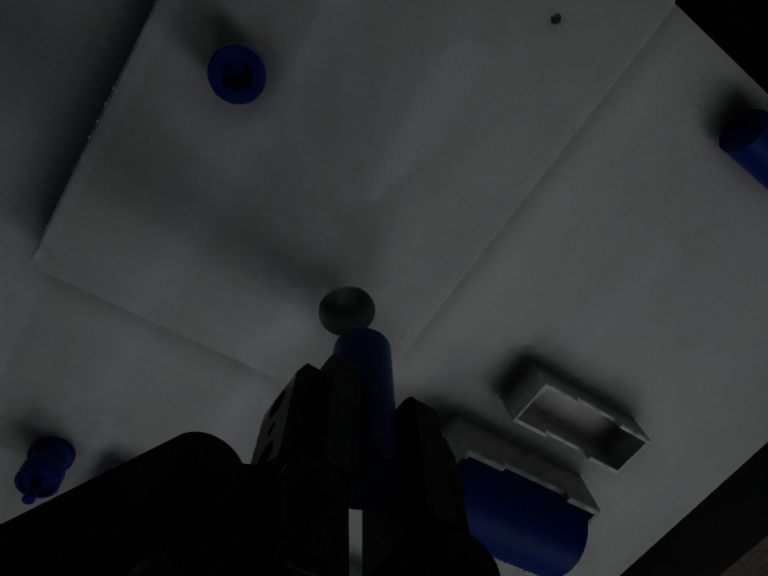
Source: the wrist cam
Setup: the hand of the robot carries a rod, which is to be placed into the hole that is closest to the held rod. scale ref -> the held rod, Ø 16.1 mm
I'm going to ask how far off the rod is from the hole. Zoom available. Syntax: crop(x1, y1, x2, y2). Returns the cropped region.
crop(230, 240, 510, 520)
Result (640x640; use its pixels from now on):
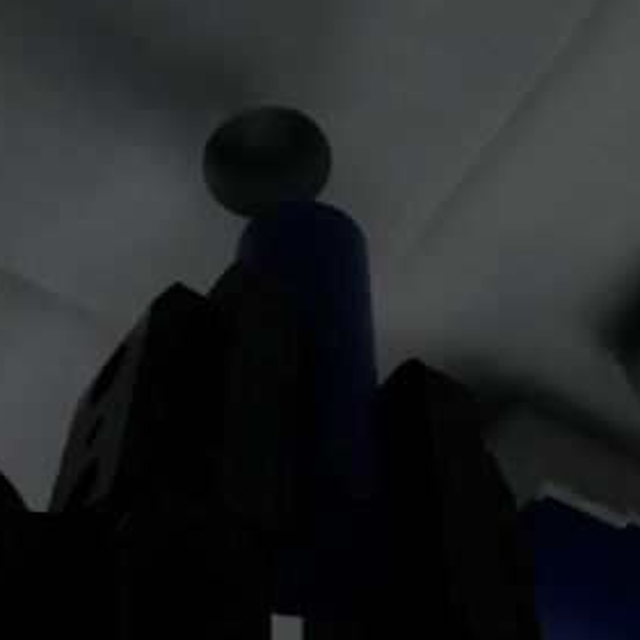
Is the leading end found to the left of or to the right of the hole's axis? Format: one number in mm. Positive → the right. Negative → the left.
2.5
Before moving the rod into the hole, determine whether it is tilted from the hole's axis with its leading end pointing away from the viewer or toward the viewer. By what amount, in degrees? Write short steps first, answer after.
If it were straight, the rod would be seen about 33° from end-on
It's seen about 33° from end-on
Its rear end leans 33 - 33 = 0°
So: 0°
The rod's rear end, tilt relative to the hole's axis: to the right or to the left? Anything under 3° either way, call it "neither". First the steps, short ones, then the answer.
Leading end at (302, 255)
30 mm back along its center line: (301, 415)
If it were straight, that would be at (331, 414)
The difference has a component of 29.3 px to the left
At about 9.82 px/mm, that's 29.3 / 9.82 = 3.0 mm
Its rear end leans asin(3.0 / 30) = 6° that way, so its leading end points to the right
So: left
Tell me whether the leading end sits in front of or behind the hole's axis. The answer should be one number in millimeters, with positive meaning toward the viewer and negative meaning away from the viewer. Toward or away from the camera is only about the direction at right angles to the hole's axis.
-4.1
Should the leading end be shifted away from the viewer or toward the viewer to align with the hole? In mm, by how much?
toward, 4.1 mm
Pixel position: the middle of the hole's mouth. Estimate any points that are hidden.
(266, 164)
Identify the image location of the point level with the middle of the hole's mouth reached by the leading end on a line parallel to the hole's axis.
(290, 187)
